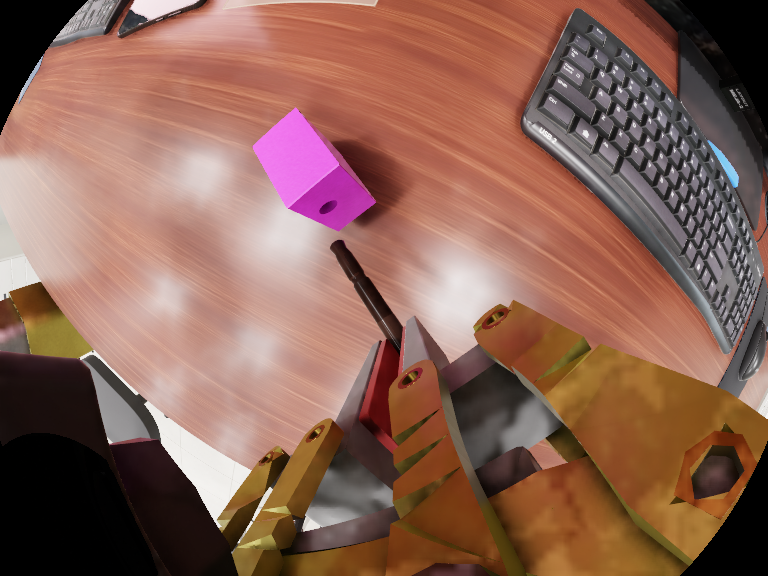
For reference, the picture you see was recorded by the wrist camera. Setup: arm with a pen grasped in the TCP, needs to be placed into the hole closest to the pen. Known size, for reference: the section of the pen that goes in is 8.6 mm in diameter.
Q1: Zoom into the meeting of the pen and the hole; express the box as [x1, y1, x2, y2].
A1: [280, 190, 420, 330]
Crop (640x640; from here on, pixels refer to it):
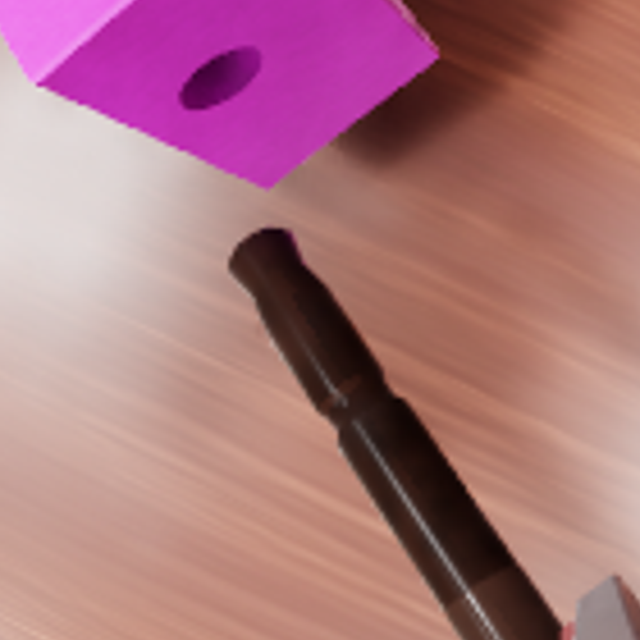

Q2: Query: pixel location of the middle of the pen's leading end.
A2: [256, 248]

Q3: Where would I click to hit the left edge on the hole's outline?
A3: [181, 105]

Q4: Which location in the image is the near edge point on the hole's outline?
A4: [210, 59]

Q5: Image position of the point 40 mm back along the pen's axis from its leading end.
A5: [459, 554]

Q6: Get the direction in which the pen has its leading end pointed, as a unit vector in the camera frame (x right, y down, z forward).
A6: [-0.55, -0.79, 0.27]

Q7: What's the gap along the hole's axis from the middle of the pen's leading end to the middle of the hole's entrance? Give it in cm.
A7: 1.7 cm

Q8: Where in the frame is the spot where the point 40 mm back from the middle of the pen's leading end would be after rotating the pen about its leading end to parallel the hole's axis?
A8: [461, 562]

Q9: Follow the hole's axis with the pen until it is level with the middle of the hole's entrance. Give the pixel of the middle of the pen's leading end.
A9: [182, 131]

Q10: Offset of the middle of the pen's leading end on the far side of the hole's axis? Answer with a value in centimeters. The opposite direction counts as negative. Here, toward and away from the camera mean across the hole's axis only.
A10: 0.6

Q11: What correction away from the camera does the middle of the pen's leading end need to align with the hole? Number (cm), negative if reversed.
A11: -0.6

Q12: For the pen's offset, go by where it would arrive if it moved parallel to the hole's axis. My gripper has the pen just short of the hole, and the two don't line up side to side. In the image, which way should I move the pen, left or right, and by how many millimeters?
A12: Right, 7 mm

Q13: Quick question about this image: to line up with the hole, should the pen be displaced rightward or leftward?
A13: It should be displaced rightward.

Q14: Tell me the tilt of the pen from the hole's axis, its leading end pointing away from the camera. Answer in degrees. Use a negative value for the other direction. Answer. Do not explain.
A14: 8

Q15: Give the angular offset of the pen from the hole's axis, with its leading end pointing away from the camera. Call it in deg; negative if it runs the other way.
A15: 8
